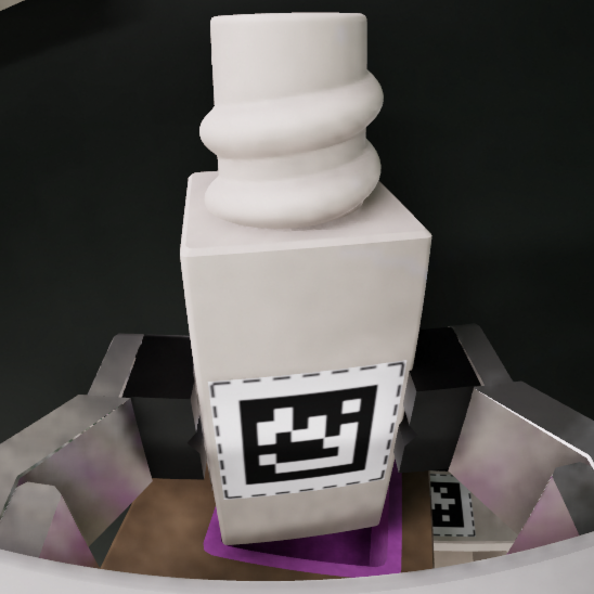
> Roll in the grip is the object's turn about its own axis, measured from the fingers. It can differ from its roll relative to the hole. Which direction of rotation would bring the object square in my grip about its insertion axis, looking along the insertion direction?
Clockwise

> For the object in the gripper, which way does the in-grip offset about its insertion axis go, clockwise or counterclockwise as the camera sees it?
counterclockwise

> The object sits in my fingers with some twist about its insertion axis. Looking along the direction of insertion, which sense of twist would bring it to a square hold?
Clockwise

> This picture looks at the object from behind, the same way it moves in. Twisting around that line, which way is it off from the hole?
Counterclockwise.

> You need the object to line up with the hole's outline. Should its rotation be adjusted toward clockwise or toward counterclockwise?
It should be adjusted toward clockwise.

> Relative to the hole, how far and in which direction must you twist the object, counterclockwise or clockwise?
Twist it 17° clockwise.

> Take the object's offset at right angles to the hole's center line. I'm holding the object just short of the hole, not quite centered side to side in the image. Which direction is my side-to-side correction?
Rightward.

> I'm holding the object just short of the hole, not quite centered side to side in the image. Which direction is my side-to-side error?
Leftward.

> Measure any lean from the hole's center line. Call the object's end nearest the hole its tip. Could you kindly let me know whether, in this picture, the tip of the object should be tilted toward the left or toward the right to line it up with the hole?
The tip should be tilted toward the left.

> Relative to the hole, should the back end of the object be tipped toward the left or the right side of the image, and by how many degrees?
Toward the right side, 4 degrees
